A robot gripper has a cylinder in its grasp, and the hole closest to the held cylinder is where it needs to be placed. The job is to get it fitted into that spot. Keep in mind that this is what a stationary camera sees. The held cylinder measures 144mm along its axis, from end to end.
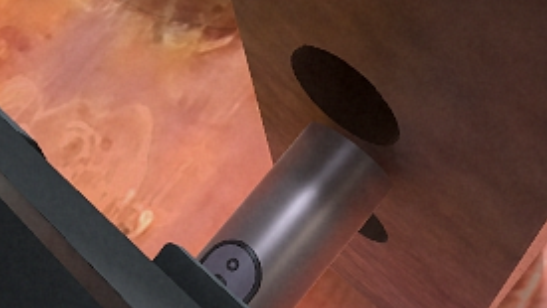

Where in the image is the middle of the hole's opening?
(342, 96)
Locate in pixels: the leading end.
(350, 156)
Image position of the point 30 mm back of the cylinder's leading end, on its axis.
(261, 262)
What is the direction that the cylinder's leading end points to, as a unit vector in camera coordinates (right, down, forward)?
[0.65, -0.75, 0.12]
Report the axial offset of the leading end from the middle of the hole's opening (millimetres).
4.1 mm
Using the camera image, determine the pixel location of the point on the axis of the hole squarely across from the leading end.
(329, 110)
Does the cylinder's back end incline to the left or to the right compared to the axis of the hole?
right
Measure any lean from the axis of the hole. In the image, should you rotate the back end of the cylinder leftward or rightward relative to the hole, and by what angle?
Leftward, 2°
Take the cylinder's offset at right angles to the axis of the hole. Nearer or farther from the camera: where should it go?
nearer
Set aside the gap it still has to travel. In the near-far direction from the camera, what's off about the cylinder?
It's too far from the camera.
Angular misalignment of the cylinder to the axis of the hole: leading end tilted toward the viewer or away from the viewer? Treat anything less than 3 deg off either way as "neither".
toward
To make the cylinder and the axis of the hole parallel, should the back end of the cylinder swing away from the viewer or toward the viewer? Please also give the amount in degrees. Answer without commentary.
toward, 6 deg
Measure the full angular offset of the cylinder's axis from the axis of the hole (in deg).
7 deg
